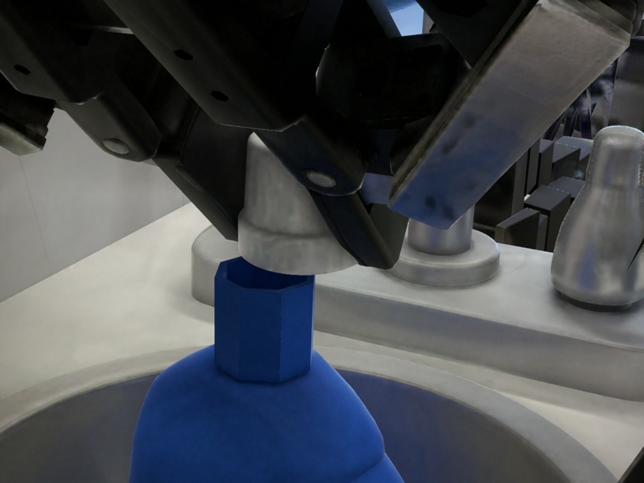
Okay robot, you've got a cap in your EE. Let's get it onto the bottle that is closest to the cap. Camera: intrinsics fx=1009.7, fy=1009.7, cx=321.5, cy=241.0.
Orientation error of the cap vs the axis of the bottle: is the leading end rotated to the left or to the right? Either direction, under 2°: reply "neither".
neither
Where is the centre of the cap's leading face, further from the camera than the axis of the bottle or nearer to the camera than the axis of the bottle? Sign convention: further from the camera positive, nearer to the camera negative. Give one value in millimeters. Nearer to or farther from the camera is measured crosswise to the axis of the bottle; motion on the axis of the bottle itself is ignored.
3.8
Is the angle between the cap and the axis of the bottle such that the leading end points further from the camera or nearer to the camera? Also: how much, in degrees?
Further, 1.5°
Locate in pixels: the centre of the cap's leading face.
(303, 248)
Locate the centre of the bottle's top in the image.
(266, 271)
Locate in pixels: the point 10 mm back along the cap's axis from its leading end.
(304, 200)
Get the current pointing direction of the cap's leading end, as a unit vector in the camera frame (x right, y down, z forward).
[-0.02, 0.92, 0.39]
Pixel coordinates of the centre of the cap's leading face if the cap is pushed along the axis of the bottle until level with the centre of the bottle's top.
(303, 264)
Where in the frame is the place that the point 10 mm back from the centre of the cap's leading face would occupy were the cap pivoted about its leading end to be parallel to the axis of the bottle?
(304, 200)
